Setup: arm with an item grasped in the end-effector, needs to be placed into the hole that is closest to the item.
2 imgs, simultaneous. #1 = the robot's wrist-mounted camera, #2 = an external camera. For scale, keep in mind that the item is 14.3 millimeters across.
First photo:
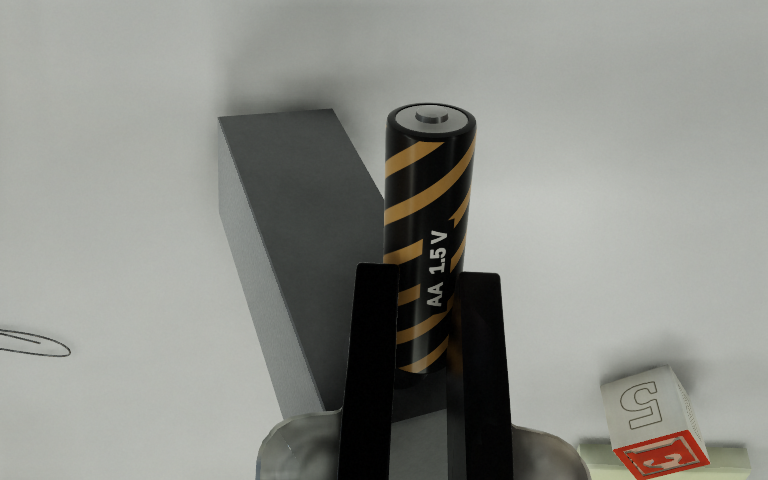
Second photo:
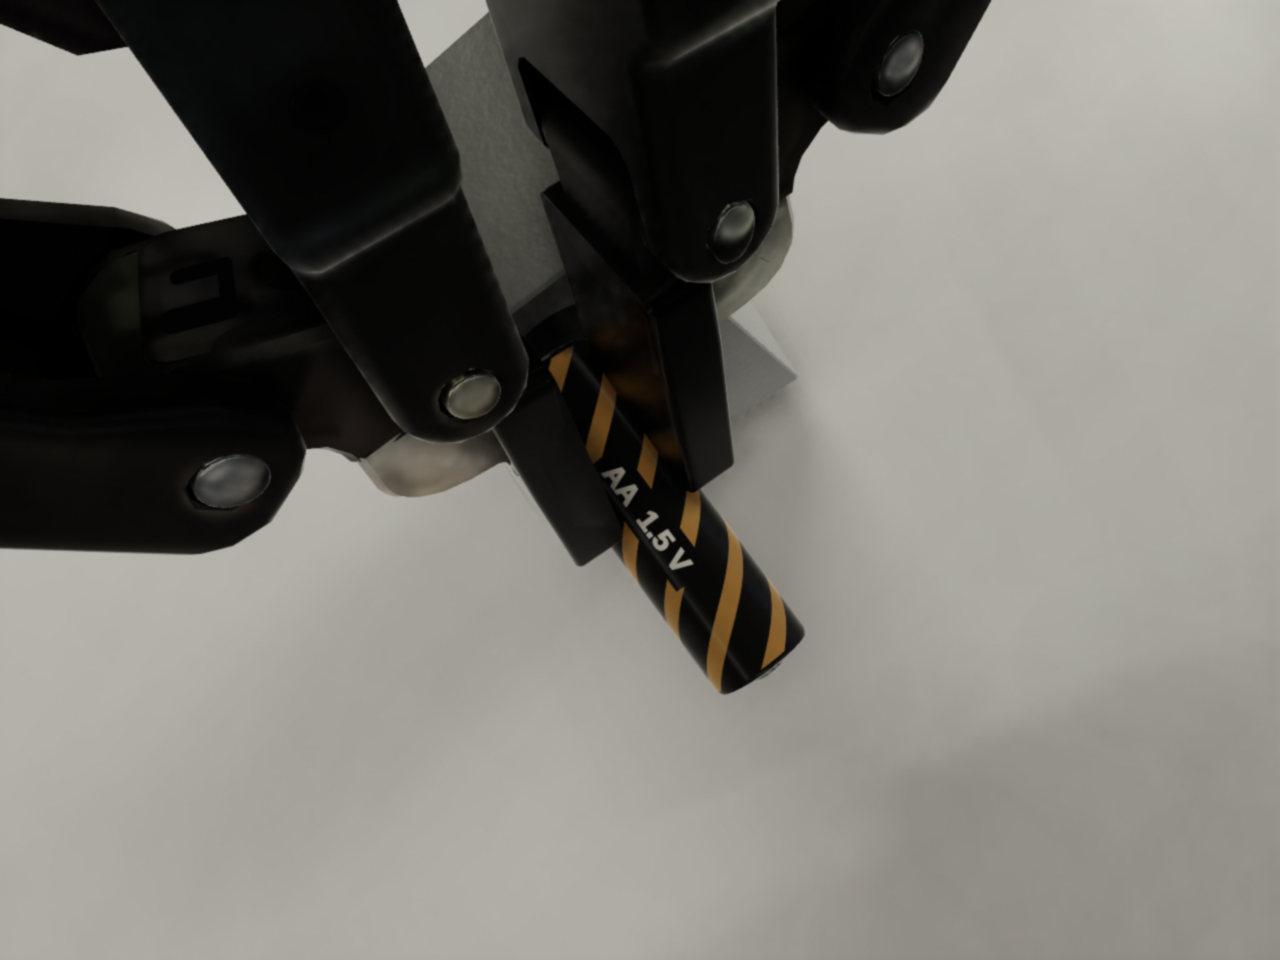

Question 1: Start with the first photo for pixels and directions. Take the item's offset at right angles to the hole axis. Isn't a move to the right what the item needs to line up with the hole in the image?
No
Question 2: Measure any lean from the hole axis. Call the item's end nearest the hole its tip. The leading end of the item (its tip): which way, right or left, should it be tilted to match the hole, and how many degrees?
Left, 10.6°
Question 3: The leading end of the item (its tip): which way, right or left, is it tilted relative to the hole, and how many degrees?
Right, 10.6°
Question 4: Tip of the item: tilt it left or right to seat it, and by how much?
Left by 10.6°
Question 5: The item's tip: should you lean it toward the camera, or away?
away
